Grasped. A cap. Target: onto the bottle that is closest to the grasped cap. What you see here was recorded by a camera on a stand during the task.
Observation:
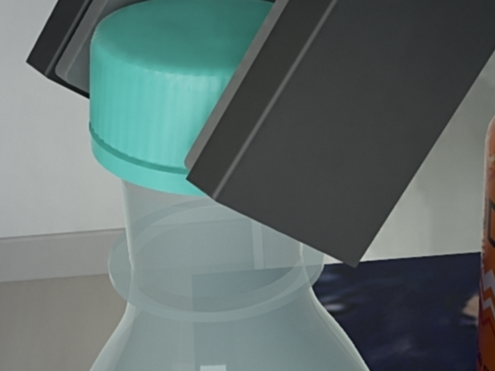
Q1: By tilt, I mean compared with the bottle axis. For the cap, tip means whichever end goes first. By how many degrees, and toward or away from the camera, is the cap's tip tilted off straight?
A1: 3 degrees, toward the camera.
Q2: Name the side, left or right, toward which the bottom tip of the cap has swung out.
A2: left
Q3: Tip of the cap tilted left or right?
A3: Left
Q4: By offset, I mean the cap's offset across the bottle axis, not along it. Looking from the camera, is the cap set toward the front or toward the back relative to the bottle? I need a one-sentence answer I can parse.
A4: It is set toward the back.
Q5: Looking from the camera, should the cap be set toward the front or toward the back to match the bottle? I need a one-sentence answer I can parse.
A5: It should be set toward the front.
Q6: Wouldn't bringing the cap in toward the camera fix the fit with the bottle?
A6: Yes
